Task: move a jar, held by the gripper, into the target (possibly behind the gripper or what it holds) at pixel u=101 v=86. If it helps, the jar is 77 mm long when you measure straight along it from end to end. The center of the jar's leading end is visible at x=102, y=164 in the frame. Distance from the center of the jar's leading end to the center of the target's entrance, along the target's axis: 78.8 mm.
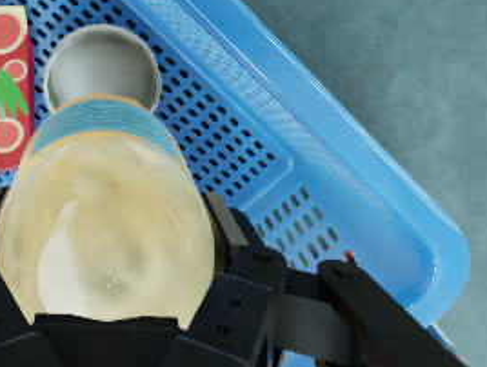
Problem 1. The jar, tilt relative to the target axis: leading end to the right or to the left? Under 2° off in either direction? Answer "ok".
ok

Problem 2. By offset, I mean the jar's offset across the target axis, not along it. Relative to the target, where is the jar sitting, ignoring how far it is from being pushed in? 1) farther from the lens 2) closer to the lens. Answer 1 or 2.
1

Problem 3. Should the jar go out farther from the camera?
No

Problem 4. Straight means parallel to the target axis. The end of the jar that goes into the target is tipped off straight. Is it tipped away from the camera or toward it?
away

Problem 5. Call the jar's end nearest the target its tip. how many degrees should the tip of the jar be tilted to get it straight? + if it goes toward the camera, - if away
+8°

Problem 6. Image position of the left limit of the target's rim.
x=47, y=86

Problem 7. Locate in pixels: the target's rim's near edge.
x=101, y=33

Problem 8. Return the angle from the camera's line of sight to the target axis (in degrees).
22
